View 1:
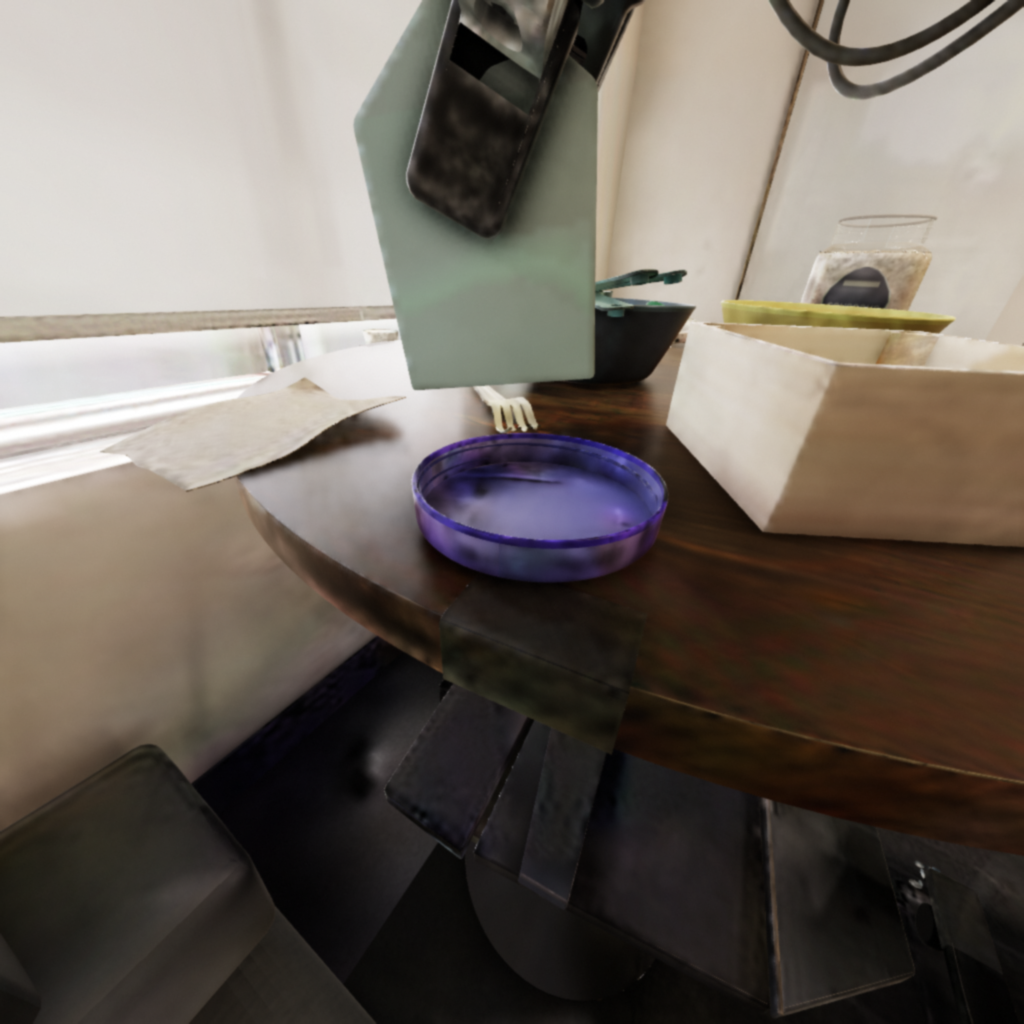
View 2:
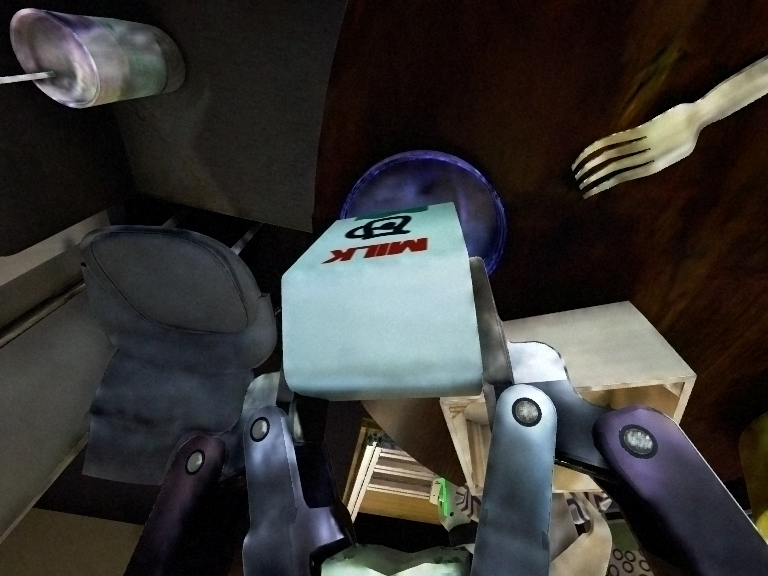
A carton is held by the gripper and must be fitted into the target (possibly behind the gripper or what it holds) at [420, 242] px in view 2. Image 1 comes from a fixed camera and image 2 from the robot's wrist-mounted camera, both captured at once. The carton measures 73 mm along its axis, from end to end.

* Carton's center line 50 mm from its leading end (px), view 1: (496, 166)
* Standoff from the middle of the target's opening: 4.0 cm
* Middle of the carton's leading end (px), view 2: (403, 264)
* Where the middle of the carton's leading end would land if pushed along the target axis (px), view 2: (405, 227)
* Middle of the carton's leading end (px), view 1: (513, 367)
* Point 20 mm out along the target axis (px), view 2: (420, 260)
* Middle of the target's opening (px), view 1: (539, 473)
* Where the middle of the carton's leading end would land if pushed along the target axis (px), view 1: (509, 478)

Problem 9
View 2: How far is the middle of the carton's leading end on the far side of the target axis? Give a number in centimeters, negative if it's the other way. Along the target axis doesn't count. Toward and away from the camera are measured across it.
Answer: -0.9

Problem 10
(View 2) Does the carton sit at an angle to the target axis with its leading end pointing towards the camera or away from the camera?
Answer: Away

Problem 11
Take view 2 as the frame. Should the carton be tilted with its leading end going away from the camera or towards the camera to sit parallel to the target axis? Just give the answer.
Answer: Towards
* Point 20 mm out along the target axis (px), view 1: (543, 422)
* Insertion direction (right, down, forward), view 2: [0.08, -0.58, 0.81]

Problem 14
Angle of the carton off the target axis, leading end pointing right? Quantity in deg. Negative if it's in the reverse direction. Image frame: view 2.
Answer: +2

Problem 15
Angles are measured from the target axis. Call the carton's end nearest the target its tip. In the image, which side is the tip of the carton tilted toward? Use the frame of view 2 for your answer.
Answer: Right
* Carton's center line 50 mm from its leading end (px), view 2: (392, 329)
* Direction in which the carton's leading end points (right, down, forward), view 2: [0.12, -0.48, 0.87]

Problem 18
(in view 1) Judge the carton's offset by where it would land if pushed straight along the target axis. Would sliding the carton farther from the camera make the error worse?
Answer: No

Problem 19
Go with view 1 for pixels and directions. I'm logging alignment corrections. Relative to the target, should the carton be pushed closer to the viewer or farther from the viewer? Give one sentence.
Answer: It should be pushed farther from the viewer.
